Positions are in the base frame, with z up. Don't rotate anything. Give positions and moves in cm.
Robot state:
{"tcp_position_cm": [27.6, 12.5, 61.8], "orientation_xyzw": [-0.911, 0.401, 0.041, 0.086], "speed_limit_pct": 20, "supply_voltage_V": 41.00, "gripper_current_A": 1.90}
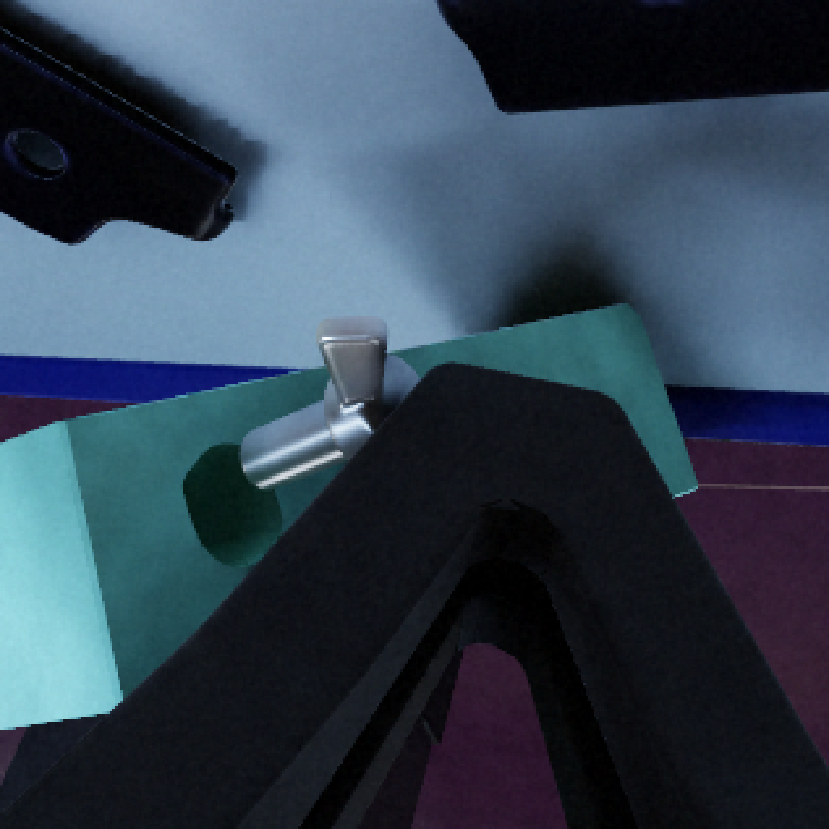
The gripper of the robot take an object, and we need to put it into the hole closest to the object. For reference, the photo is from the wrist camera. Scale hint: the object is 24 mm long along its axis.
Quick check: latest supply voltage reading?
41.00 V

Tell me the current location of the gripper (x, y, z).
[27.6, 12.5, 61.8]

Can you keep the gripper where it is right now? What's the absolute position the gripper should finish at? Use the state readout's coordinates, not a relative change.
[27.6, 12.5, 61.8]
